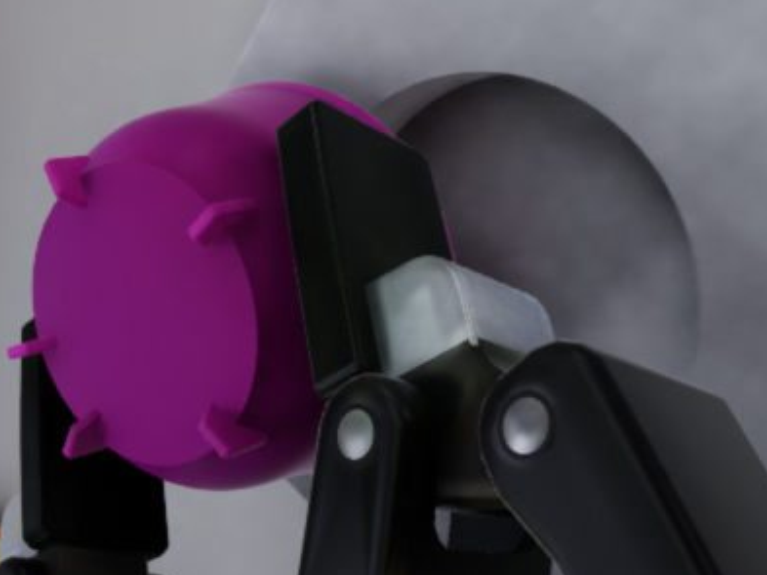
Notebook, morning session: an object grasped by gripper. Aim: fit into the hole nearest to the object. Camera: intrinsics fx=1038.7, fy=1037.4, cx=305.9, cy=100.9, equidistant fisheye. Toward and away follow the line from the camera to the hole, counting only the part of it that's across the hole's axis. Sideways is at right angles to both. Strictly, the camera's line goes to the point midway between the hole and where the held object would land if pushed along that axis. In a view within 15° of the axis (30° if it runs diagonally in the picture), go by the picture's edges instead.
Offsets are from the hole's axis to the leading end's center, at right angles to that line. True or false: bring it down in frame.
True
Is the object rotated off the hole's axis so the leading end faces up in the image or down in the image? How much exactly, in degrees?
1 deg down
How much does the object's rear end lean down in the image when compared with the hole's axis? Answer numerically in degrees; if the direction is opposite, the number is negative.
-1
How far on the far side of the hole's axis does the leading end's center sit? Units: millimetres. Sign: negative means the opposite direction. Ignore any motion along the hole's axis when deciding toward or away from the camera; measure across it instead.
26.7
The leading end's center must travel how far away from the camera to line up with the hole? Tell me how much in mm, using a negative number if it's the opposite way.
-26.7
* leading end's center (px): (280, 281)
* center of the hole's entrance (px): (477, 297)
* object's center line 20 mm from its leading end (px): (193, 302)
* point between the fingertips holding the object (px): (198, 224)
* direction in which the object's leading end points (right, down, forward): [0.57, -0.01, 0.82]
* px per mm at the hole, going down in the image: 7.0
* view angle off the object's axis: 37 deg
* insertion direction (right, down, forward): [0.56, -0.02, 0.83]
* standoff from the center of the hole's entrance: 7.3 mm
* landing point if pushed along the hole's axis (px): (308, 273)
